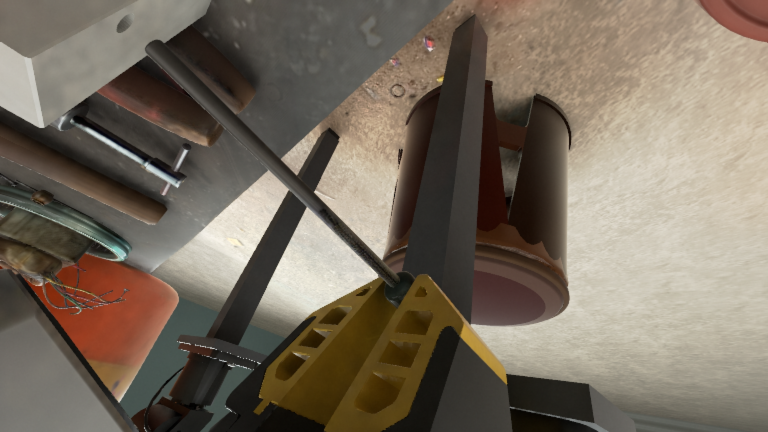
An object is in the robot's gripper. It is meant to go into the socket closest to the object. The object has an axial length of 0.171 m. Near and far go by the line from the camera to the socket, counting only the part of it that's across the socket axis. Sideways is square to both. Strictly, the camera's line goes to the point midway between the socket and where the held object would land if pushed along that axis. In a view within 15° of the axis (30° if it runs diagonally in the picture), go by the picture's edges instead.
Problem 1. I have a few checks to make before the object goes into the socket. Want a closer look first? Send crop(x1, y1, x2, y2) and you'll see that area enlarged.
crop(70, 0, 260, 190)
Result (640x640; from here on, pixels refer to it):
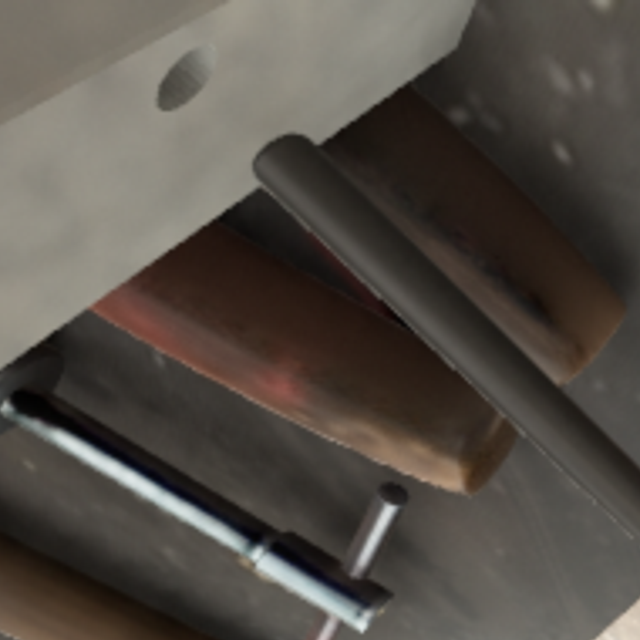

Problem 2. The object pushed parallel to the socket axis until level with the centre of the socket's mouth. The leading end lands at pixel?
(166, 63)

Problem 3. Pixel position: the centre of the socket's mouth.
(187, 78)

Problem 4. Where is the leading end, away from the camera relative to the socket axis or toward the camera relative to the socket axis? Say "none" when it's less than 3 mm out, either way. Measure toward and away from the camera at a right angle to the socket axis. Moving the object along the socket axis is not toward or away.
Toward

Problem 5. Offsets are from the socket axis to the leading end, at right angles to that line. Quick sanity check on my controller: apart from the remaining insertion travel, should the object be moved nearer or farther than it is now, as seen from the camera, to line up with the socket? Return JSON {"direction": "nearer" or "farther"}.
{"direction": "farther"}

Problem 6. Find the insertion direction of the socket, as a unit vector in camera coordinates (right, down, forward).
[-0.65, -0.55, -0.52]

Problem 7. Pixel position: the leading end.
(275, 151)

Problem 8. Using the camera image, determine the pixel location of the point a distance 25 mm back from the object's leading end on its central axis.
(547, 423)

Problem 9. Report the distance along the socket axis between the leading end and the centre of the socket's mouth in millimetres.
7.2 mm

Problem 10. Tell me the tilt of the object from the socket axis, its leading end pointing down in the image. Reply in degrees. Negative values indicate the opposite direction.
-8

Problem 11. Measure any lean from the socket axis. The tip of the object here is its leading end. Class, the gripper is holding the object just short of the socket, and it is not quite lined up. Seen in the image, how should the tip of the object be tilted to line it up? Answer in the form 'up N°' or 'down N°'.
down 8°

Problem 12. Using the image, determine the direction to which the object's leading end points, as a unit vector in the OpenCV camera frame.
[-0.59, -0.69, -0.42]

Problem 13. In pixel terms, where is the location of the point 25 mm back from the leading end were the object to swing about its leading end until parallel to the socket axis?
(578, 395)

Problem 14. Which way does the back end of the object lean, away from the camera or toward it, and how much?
Toward the camera, 6 degrees.

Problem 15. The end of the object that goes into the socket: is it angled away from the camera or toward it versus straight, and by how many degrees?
Away from the camera, 6°
